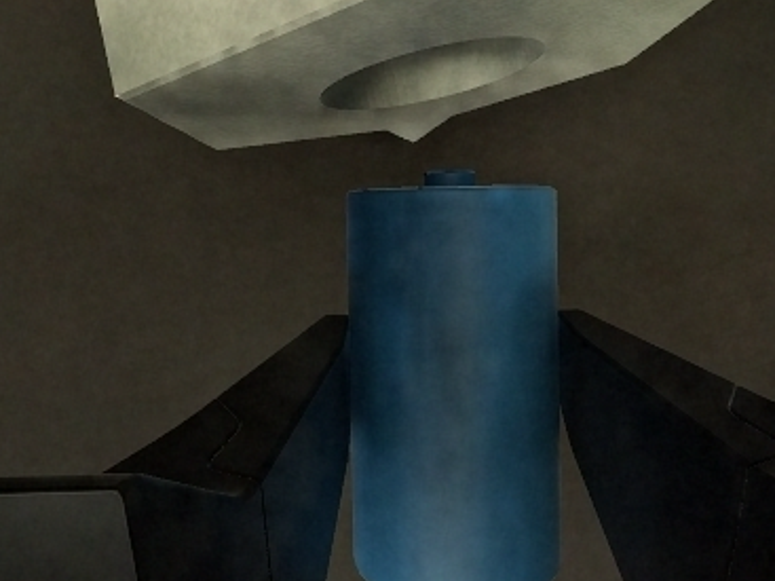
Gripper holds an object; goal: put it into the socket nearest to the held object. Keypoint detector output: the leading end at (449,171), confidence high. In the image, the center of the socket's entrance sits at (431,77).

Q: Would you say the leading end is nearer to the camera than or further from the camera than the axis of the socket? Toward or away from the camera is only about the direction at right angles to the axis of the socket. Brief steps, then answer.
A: Leading end at (449,171), socket at (431,77)
Gap along the axis ≈ 13.8 mm
Pushed straight in, it lands at (430,86)
Its miss has a component of 7.9 px further from the camera
Scale that way ≈ 1.35 px/mm
Offset = 7.9 / 1.35 = 5.9 mm
Answer: further
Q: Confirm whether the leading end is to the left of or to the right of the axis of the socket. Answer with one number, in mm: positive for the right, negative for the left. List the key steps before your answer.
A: Leading end at (449,171), socket at (431,77)
Gap along the axis ≈ 13.8 mm
Pushed straight in, it lands at (430,86)
Its miss has a component of 2.9 px to the left
Scale that way ≈ 6.5 px/mm
Offset = 2.9 / 6.5 = 0.4 mm
Answer: -0.4
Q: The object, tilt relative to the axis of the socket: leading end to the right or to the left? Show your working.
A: Leading end at (449,171)
50 mm back along its center line: (455,484)
If it were straight, that would be at (517,482)
The difference has a component of 61.6 px to the left
At about 6.32 px/mm, that's 61.6 / 6.32 = 9.7 mm
Its tail end leans asin(9.7 / 50) = 11° that way, so its leading end points to the right
Answer: right
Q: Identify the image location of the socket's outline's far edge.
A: (436,98)
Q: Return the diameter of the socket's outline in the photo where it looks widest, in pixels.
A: 232
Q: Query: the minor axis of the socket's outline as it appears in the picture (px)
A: 50
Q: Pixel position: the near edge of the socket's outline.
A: (425,48)
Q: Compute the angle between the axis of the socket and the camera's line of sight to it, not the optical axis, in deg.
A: 78
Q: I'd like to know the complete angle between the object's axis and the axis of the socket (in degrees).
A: 11
